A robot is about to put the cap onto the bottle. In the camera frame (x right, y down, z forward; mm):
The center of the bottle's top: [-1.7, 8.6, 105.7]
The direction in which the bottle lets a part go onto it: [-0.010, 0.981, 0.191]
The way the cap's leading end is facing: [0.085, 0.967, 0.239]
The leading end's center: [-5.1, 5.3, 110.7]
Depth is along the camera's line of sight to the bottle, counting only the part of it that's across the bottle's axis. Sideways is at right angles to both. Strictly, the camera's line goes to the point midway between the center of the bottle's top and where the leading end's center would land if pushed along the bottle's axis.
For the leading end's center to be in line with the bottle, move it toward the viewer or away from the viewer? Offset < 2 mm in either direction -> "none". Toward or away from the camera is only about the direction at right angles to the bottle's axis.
Toward
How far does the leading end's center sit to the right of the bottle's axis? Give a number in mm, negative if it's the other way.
-3
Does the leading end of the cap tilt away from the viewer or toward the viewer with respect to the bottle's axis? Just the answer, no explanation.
Away
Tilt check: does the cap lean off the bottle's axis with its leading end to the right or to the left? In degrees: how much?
Right, 6°
